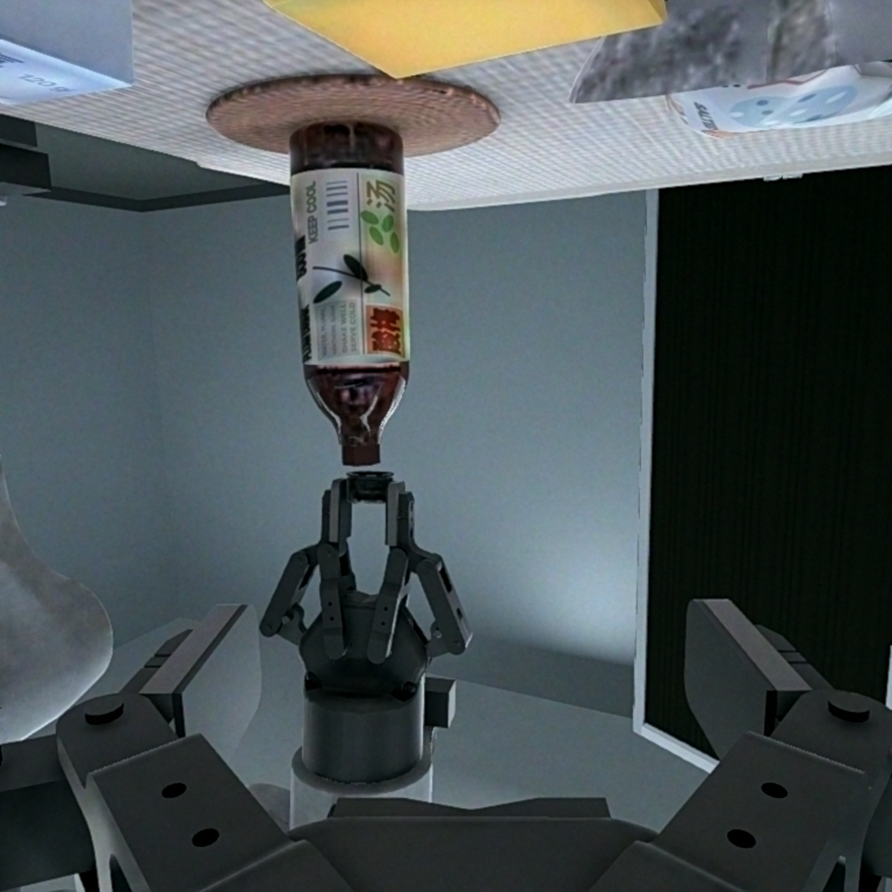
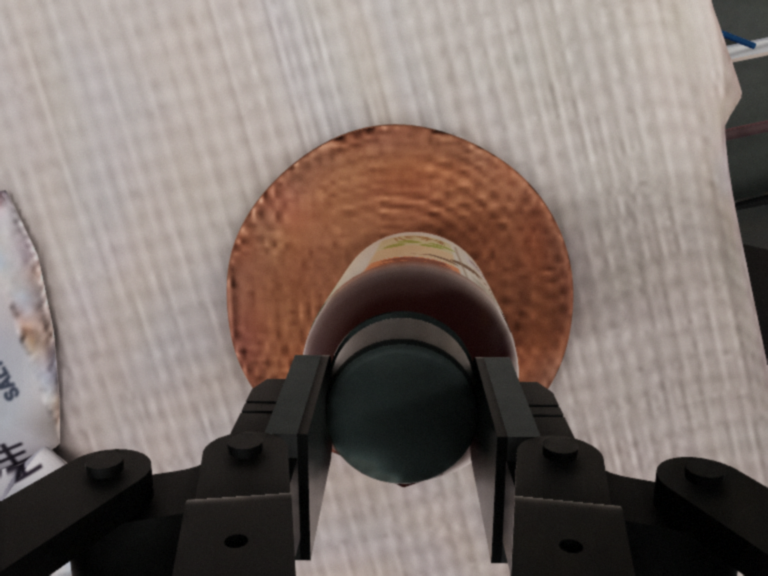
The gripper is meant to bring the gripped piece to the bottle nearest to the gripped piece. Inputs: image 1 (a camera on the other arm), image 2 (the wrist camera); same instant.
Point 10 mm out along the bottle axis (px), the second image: [404, 450]
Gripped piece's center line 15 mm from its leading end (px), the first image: [369, 496]
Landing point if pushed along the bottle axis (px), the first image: [369, 458]
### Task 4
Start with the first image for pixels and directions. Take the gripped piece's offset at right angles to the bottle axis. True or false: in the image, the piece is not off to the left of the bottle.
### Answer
True
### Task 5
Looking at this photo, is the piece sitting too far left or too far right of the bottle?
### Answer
It's sitting too far right.
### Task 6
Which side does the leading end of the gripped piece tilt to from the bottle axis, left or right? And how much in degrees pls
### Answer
Right, 3°
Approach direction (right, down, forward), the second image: [0.05, -0.14, 0.99]
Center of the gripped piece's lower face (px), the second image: [402, 380]
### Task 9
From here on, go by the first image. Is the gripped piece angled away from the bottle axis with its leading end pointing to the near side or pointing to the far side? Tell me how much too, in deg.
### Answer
Far side, 6°
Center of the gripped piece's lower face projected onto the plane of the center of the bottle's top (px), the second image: [403, 369]
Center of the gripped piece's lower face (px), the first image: [370, 472]
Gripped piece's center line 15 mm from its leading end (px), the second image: [401, 410]
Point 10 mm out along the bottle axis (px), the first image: [361, 479]
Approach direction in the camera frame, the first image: [-0.02, -0.98, -0.18]
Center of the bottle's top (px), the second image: [405, 434]
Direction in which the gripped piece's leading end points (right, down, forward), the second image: [0.03, -0.26, 0.97]
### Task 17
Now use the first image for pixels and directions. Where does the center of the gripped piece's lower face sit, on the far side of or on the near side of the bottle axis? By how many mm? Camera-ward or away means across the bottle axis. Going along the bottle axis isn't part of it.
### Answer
Far side, 13.8 mm
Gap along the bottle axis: 9.4 mm
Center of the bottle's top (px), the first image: [361, 462]
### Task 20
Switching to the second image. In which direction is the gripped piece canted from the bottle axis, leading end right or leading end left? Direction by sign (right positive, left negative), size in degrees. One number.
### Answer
-1
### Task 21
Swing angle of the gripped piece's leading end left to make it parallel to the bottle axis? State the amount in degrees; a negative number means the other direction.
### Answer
-1
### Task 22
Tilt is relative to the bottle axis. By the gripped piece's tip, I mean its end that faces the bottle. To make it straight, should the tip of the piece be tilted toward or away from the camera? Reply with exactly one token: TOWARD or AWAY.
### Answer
AWAY
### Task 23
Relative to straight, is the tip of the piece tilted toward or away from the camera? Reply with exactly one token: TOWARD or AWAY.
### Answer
TOWARD
